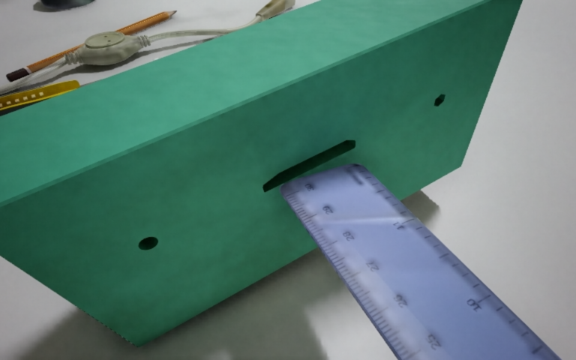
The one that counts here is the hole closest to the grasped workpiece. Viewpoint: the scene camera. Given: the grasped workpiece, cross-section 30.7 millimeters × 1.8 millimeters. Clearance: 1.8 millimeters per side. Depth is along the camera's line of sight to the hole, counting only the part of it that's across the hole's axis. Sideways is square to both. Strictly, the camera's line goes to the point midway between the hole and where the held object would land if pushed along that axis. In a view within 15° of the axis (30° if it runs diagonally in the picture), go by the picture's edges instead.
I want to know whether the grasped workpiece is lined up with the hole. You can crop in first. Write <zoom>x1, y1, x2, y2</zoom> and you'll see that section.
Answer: <zoom>140, 60, 440, 360</zoom>
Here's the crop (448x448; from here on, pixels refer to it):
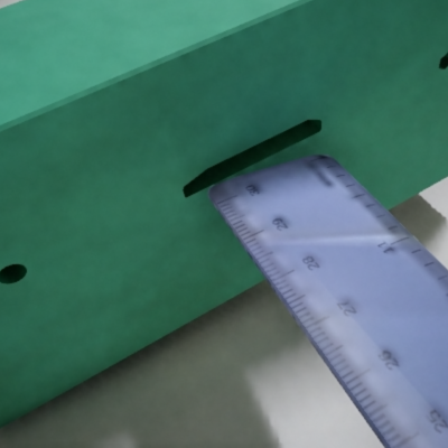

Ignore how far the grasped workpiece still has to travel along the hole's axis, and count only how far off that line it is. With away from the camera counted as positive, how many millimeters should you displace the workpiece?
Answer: -3.5 mm

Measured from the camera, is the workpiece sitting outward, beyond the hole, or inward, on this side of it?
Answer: Outward

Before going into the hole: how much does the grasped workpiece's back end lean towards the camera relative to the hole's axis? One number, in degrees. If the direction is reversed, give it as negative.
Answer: 1

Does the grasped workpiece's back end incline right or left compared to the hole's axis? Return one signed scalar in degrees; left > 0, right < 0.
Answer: 0

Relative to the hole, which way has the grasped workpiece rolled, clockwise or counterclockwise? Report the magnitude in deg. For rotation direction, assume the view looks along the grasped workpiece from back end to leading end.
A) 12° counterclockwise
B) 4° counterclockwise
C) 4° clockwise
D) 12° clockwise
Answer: D

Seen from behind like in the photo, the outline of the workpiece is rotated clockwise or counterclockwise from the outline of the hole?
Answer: clockwise
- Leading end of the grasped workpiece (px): (266, 168)
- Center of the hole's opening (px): (254, 154)
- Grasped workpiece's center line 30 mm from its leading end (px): (354, 270)
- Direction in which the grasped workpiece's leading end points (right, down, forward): [-0.47, -0.62, 0.64]
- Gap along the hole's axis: 2.2 mm
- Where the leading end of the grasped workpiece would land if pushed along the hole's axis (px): (261, 162)
